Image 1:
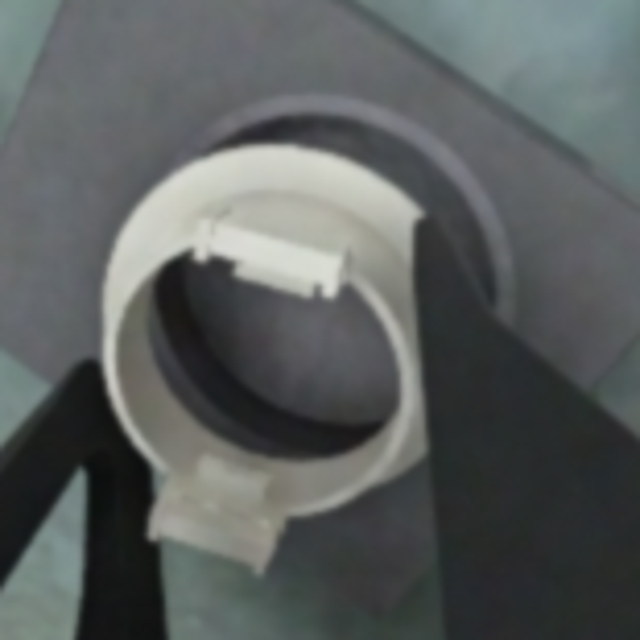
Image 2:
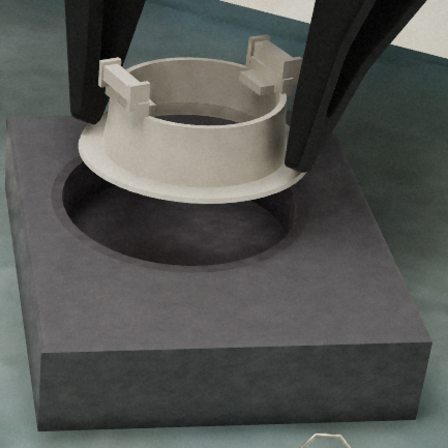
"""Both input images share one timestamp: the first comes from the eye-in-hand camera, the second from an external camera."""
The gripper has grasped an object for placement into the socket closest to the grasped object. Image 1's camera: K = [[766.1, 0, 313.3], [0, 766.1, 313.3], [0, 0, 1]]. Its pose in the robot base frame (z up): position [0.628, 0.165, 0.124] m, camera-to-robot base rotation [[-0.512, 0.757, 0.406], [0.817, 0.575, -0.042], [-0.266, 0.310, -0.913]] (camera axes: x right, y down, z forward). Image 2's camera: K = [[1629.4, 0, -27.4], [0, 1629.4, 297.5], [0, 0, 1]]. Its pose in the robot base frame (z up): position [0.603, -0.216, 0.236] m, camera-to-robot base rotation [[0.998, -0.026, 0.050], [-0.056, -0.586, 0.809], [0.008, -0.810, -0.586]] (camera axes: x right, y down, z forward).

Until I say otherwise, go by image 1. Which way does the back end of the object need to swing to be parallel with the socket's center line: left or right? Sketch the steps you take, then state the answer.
Leading end at (283,334)
20 mm back along its center line: (249,388)
If it were straight, that would be at (240,381)
The difference has a component of 9.1 px right
At about 6.73 px/mm, that's 9.1 / 6.73 = 1.4 mm
Its back end leans asin(1.4 / 20) = 4° that way, so its leading end points left
=> Left
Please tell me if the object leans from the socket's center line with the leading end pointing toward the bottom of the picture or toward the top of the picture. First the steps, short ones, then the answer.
Leading end at (283,334)
20 mm back along its center line: (249,388)
If it were straight, that would be at (240,381)
The difference has a component of 6.2 px toward the bottom of the picture
At about 6.52 px/mm, that's 6.2 / 6.52 = 1.0 mm
Its back end leans asin(1.0 / 20) = 3° that way, so its leading end points toward the top of the picture
=> Up
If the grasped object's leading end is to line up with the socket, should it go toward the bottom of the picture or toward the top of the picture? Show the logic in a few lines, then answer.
Leading end at (283,334), socket at (314,295)
Gap along the axis ≈ 14.6 mm
Pushed straight in, it lands at (307,307)
Its miss has a component of 12.1 px toward the bottom of the picture
Scale that way ≈ 5.25 px/mm
Offset = 12.1 / 5.25 = 2.3 mm
=> Up
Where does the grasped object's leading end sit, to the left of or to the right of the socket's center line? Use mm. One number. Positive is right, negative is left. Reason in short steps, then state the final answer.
Leading end at (283,334), socket at (314,295)
Gap along the axis ≈ 14.6 mm
Pushed straight in, it lands at (307,307)
Its miss has a component of 7.4 px left
Scale that way ≈ 5.33 px/mm
Offset = 7.4 / 5.33 = 1.4 mm
=> -1.4
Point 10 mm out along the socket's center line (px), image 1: (298,313)
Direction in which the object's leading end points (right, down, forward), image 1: [0.20, -0.36, 0.91]
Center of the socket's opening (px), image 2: (178,199)
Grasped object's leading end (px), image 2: (193,153)
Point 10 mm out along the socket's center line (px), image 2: (181,168)
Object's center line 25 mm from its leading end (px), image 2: (200,66)
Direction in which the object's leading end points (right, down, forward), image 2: [-0.01, 0.86, 0.52]
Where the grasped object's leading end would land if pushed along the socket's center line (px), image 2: (188,199)
